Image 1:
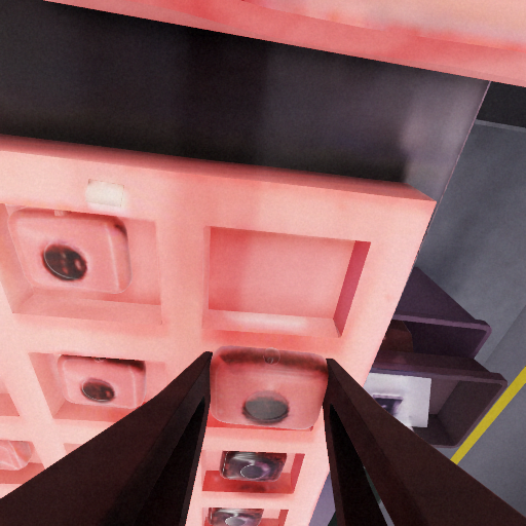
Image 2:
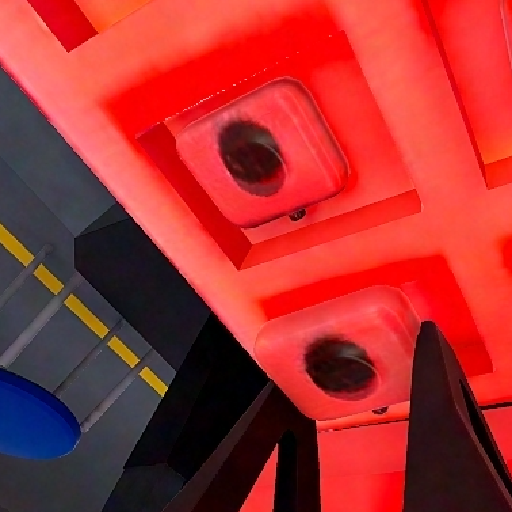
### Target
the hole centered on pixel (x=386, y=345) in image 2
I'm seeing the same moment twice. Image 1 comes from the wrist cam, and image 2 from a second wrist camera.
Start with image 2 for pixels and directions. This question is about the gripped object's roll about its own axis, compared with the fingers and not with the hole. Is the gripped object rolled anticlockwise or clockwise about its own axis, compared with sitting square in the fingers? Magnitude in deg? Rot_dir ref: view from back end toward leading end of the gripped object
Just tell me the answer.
3 degrees clockwise
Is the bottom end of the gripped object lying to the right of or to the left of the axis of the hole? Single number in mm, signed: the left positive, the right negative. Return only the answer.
10
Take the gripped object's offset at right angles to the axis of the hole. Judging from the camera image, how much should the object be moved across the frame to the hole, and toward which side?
10 mm toward the right
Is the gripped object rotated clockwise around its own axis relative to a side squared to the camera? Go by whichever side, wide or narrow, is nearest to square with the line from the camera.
no
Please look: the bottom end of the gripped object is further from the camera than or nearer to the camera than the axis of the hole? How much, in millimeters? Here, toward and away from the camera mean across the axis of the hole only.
25 mm nearer
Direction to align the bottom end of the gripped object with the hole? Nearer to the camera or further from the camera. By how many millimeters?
25 mm further
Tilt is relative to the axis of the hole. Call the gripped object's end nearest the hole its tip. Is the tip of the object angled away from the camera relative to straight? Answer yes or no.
yes
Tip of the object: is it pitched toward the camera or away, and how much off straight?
Away, 3°
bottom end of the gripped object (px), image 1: (267, 380)
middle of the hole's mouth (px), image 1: (279, 288)
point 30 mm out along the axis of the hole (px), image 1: (286, 342)
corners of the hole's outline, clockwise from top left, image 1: (202, 224), (371, 240), (341, 338), (201, 328)
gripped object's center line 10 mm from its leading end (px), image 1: (266, 404)
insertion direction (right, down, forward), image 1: [-0.02, -0.48, 0.88]
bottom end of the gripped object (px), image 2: (351, 346)
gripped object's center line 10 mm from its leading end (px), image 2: (347, 378)
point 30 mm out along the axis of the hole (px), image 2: (379, 430)
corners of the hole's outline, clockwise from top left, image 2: (274, 318), (452, 269), (496, 371), (338, 401)
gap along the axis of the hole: 23 mm
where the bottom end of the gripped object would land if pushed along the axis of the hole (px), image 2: (361, 287)
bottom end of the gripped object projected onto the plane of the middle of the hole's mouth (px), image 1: (265, 337)
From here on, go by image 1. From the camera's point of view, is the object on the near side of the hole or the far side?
The far side.
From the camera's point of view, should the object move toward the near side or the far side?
Toward the near side.
